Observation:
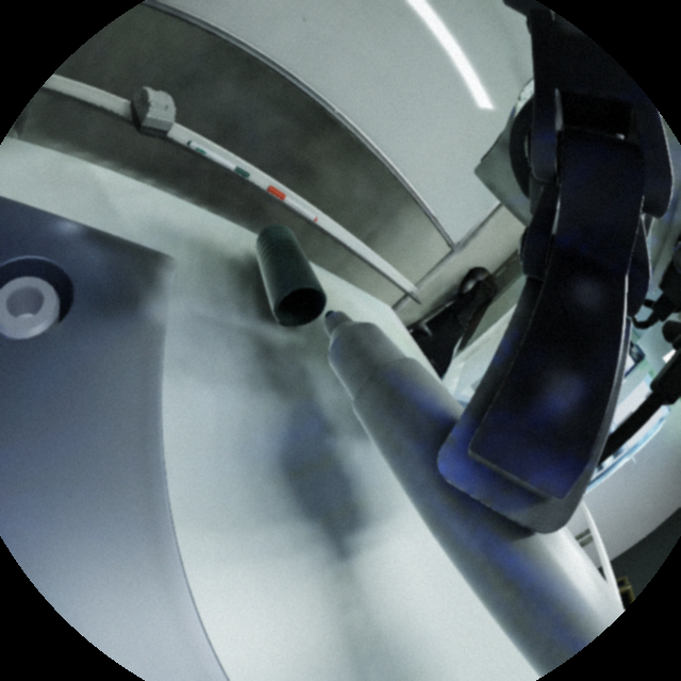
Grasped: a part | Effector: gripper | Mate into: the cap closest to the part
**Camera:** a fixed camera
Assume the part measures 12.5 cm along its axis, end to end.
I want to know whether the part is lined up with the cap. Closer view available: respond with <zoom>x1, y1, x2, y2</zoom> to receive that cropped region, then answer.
<zoom>220, 250, 390, 420</zoom>
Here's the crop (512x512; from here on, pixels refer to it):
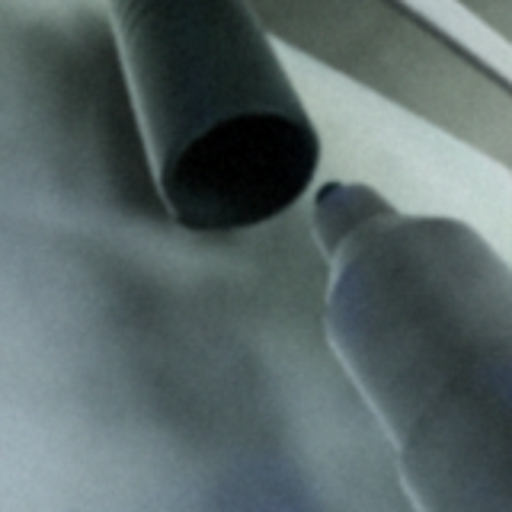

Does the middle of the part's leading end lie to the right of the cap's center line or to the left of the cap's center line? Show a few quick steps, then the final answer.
Leading end at [327, 191], cap at [244, 173]
Gap along the axis ≈ 8.2 mm
Pushed straight in, it lands at [299, 136]
Its miss has a component of 65.7 px right
Scale that way ≈ 9.87 px/mm
Offset = 65.7 / 9.87 = 6.7 mm
Answer: right

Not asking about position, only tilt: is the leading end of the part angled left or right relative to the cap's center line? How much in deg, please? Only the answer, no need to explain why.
7° left

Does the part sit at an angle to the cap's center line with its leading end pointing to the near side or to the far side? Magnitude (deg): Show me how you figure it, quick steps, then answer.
If it were straight, the part would be seen about 49° from end-on
It's seen about 41° from end-on
Its rear end leans 49 - 41 = 8° to the near side, so its leading end points to the far side
Answer: 8° to the far side

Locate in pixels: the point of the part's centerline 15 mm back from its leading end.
[403, 287]

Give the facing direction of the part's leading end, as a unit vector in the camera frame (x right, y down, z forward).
[-0.44, -0.59, 0.68]

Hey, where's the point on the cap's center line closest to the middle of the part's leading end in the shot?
[267, 230]
